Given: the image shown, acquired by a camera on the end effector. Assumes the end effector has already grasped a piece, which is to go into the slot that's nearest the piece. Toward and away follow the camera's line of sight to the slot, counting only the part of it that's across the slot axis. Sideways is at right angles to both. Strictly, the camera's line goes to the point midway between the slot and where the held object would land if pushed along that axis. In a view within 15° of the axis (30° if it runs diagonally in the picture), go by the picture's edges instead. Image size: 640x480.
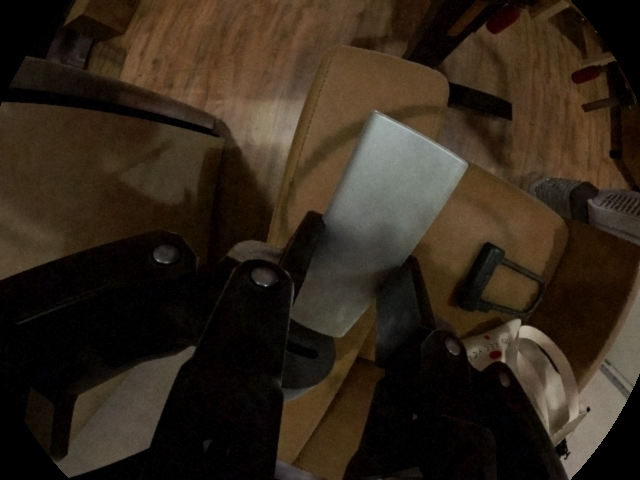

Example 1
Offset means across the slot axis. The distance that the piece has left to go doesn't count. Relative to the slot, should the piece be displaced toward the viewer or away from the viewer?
Toward the viewer
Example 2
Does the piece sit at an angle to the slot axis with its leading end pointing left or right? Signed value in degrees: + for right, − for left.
2
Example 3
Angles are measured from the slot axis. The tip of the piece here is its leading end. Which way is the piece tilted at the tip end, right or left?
Right
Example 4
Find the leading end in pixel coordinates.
[313, 321]
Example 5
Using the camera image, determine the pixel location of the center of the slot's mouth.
[292, 343]
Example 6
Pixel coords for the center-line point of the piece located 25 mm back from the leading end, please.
[333, 289]
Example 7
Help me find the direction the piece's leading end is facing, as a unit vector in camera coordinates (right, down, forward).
[-0.35, 0.75, 0.56]
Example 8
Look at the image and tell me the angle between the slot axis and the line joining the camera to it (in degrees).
30 degrees
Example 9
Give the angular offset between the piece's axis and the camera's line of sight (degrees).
38 degrees
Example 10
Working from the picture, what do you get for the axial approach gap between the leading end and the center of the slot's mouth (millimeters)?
25.2 mm
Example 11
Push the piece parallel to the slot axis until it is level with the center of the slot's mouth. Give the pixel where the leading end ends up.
[297, 343]
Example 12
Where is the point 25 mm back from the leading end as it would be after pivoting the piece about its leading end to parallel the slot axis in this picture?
[335, 291]
